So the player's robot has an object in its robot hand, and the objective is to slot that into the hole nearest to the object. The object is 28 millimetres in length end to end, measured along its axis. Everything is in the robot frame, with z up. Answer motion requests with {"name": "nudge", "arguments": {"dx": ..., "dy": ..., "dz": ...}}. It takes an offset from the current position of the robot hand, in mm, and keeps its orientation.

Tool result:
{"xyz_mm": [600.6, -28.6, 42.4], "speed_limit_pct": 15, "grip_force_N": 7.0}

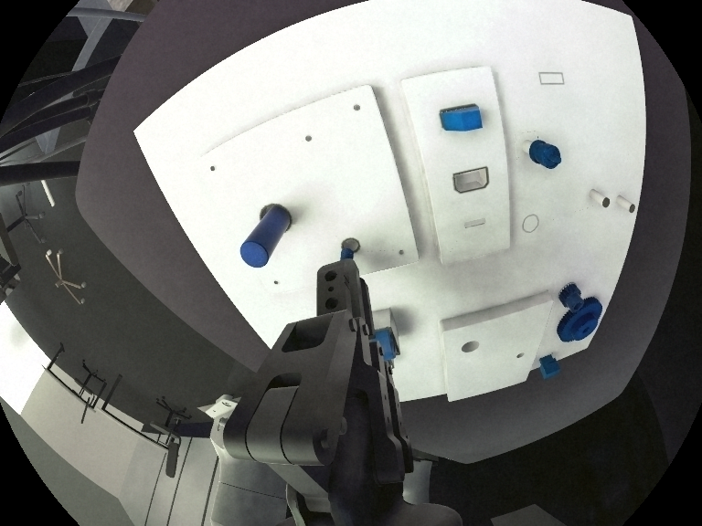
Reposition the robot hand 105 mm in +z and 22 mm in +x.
{"name": "nudge", "arguments": {"dx": 22.0, "dy": 0.0, "dz": 105.0}}
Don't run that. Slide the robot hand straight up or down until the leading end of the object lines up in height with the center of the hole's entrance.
{"name": "nudge", "arguments": {"dx": 0.0, "dy": 0.0, "dz": -2.3}}
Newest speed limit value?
15%
